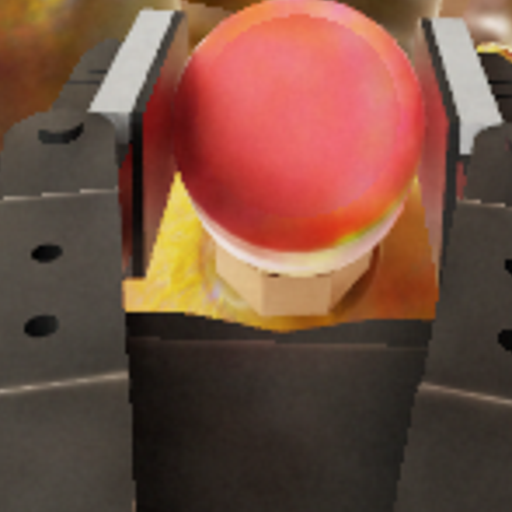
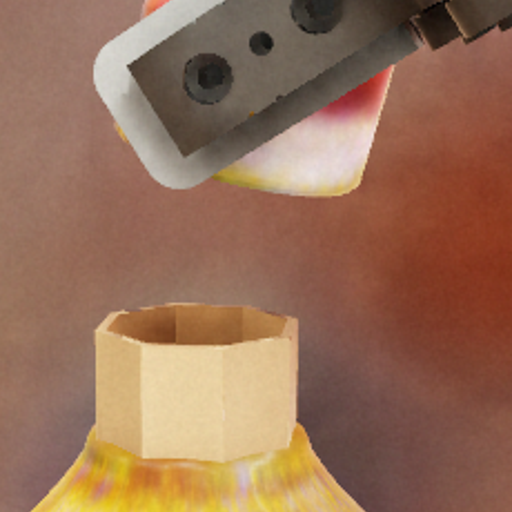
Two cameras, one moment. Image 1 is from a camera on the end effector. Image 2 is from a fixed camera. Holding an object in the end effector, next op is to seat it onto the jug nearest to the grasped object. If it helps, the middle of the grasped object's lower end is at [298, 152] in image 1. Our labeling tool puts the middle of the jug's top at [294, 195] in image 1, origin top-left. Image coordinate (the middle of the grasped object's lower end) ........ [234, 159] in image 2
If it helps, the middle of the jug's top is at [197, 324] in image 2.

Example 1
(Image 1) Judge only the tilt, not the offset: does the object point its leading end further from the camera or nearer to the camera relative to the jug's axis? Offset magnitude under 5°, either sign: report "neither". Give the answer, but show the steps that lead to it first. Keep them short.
If it were straight, the object would be seen about 29° from end-on
It's seen about 14° from end-on
Its upper end leans 29 - 14 = 15° nearer to the camera, so its leading end points further from the camera
So: further
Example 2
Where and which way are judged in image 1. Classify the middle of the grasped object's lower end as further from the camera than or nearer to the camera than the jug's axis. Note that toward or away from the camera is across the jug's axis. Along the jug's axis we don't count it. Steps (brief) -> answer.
Image 1: leading end at [298, 152], jug at [294, 195]
Image 2: leading end at [234, 159], jug at [197, 324]
Let g be the gap along the axis, d the offset away from image 1's camera, and s the offset to the right in image 1
s ≈ 0.3 mm
In image 1 it looks 6.3 mm out along the axis: 0.45 g + 0.89 d = 6.3
In image 2 it looks 23.6 mm out along the axis: 0.97 g + 0.05 d + 0.23 s = 23.6
Solving: g = 24.5 mm, d = -5.3 mm
So: nearer
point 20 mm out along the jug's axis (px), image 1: [297, 137]
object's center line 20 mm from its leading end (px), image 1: [299, 115]
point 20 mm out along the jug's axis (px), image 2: [197, 190]
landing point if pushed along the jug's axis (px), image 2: [233, 325]
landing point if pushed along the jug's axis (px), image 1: [295, 225]
